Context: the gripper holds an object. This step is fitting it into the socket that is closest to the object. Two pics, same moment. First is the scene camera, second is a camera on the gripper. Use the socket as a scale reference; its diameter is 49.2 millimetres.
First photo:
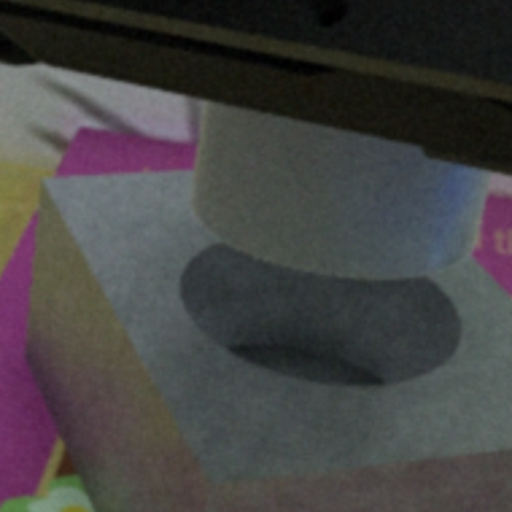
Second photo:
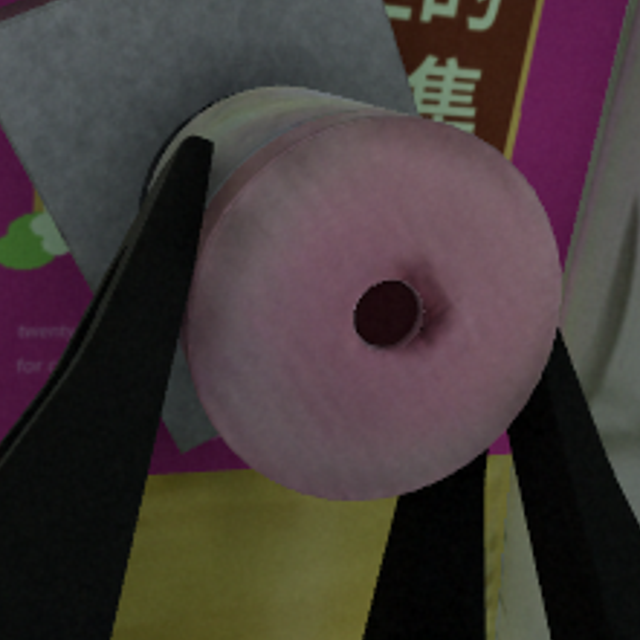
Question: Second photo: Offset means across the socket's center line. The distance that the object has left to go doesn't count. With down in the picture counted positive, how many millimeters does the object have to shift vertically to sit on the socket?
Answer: 3 mm
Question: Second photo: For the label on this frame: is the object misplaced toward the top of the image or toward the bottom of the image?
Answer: Top
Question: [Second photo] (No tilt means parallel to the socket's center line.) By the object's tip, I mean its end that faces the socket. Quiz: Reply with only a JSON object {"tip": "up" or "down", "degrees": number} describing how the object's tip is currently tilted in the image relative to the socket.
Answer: {"tip": "down", "degrees": 7}
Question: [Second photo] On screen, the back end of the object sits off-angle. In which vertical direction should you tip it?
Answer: Down
